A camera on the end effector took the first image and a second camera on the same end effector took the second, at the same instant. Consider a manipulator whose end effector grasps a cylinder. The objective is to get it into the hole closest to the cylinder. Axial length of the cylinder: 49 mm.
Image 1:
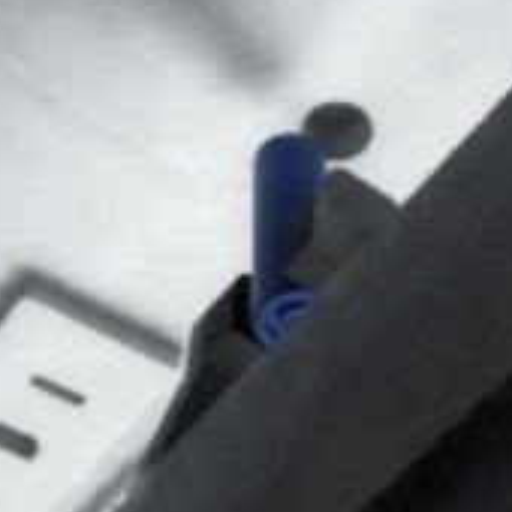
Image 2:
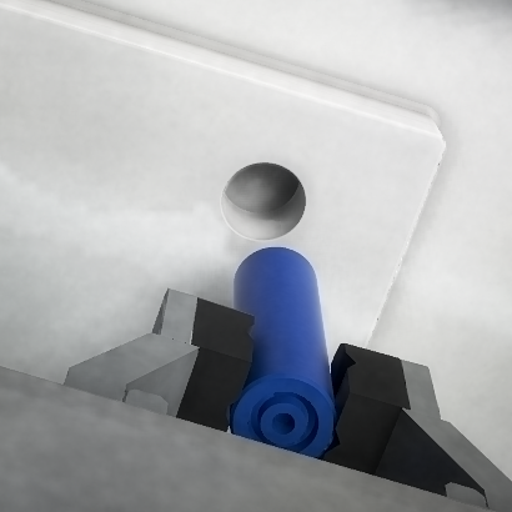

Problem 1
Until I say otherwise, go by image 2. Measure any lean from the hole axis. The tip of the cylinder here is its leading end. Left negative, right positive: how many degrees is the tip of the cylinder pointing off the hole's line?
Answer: 2°

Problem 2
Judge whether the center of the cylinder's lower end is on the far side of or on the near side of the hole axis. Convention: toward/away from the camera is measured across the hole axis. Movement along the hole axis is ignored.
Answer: Far side

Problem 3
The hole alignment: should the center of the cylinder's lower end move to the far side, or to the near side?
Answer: Near side

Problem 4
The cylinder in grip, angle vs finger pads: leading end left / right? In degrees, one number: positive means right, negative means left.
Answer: -1

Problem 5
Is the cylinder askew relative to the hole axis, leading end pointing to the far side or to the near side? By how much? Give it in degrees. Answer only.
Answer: Far side, 4°

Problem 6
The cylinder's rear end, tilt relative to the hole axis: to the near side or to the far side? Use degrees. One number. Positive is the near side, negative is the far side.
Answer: 4
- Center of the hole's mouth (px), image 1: x=336, y=131
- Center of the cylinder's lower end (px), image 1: x=289, y=162
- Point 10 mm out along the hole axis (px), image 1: x=337, y=156
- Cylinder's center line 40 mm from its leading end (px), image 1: x=295, y=287
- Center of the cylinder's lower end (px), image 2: x=275, y=285
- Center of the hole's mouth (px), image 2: x=263, y=202
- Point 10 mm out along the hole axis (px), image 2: x=266, y=223
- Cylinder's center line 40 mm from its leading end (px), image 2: x=281, y=392
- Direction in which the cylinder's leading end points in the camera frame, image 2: [-0.02, -0.23, 0.97]
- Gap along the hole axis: 15 mm
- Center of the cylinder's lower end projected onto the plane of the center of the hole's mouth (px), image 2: x=270, y=249
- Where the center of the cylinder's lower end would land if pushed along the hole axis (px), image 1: x=292, y=124

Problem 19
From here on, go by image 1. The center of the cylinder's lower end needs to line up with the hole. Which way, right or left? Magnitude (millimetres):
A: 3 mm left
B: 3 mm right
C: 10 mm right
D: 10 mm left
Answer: C

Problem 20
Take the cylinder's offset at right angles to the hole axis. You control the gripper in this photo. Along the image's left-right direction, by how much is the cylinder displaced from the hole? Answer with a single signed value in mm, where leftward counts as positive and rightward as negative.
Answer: +10 mm

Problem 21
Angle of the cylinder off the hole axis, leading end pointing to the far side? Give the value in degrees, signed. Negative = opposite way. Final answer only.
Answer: 1
